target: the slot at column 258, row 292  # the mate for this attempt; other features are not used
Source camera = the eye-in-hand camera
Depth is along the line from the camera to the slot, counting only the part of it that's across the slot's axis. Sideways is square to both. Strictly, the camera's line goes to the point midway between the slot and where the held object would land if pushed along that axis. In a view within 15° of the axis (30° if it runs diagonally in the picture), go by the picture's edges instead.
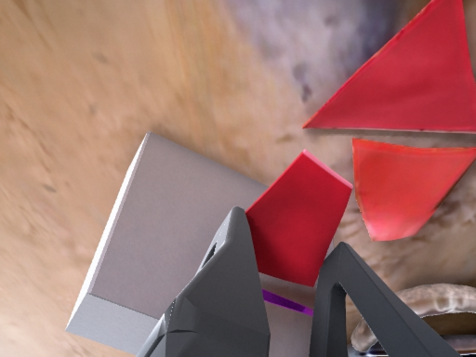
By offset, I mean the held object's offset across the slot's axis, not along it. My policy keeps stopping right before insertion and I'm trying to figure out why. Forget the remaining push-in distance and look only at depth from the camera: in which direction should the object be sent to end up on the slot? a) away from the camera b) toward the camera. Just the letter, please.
a
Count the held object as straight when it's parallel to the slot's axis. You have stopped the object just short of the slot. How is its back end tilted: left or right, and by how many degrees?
Left, 8°
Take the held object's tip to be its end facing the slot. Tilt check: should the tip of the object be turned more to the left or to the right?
left
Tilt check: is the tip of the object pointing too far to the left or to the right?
right
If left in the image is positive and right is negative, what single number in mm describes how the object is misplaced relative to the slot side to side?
+4.8 mm
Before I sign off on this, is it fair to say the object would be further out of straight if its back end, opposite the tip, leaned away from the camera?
Yes
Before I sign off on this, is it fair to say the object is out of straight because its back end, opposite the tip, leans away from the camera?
Yes
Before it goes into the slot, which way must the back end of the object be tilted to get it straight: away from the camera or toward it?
The back end must be tilted 3° toward the camera.
